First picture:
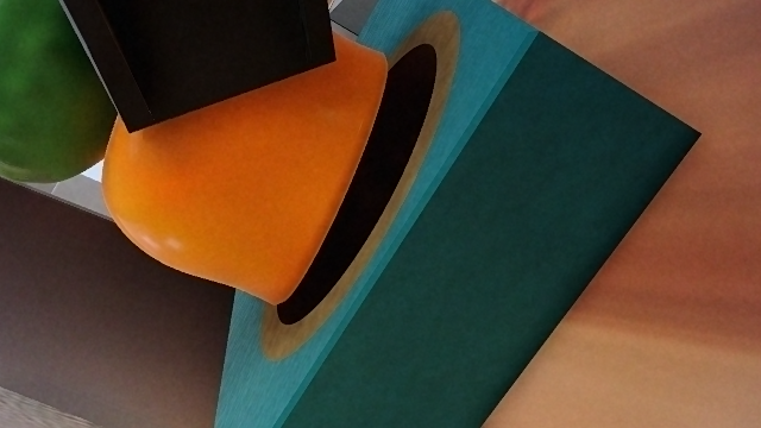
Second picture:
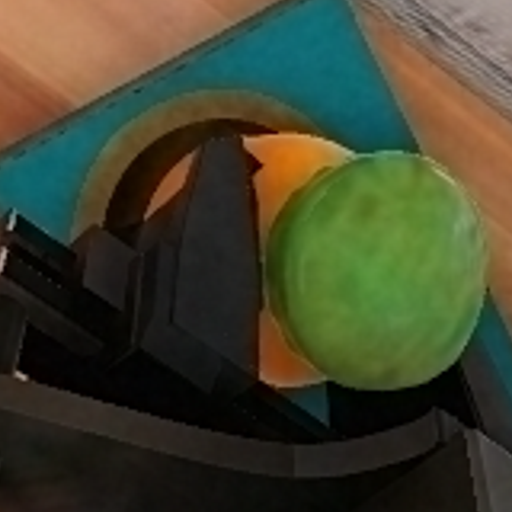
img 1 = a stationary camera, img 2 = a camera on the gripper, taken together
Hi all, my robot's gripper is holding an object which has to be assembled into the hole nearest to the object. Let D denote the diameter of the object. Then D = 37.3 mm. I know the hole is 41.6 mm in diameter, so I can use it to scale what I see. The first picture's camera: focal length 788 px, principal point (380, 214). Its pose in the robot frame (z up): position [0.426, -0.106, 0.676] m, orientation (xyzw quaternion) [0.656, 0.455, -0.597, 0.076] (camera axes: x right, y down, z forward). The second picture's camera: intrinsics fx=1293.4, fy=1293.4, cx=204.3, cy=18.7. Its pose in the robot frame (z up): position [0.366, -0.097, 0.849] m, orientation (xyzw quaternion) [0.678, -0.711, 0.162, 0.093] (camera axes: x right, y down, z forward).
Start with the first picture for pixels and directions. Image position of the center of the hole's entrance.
(350, 181)
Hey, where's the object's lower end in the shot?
(331, 180)
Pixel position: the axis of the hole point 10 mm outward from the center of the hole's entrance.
(284, 146)
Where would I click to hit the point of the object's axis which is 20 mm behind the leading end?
(191, 120)
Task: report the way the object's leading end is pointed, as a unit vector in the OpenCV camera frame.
[0.90, 0.39, 0.20]
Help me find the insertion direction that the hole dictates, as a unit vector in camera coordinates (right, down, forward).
[0.85, 0.44, 0.27]
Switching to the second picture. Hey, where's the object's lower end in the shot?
(242, 251)
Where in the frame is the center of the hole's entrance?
(224, 246)
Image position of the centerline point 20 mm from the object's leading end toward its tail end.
(307, 260)
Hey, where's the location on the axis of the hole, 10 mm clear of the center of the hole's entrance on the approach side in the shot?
(248, 250)
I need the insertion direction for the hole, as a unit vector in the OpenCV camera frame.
[-0.35, 0.10, 0.93]
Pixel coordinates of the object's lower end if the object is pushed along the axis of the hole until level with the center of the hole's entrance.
(237, 250)
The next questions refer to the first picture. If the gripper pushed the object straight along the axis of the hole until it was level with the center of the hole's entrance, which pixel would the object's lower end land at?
(343, 187)
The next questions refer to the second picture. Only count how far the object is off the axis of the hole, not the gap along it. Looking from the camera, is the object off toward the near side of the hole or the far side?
Far side
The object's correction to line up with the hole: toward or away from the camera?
Toward
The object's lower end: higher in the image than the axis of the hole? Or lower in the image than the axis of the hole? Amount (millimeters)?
0.3 mm lower
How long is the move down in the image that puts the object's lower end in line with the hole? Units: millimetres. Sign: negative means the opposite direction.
-0.3
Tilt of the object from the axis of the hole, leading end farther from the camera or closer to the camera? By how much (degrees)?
6 degrees closer
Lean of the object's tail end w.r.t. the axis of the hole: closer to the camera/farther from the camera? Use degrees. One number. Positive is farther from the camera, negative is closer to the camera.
+6
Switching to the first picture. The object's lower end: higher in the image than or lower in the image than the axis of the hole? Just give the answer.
Lower
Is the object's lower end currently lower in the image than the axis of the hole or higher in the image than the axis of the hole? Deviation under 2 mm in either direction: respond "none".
none
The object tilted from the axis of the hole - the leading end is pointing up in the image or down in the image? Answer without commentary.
Up
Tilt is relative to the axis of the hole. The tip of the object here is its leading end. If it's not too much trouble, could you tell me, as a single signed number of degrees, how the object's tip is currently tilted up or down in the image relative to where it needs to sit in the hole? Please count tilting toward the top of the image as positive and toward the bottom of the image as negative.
+4°
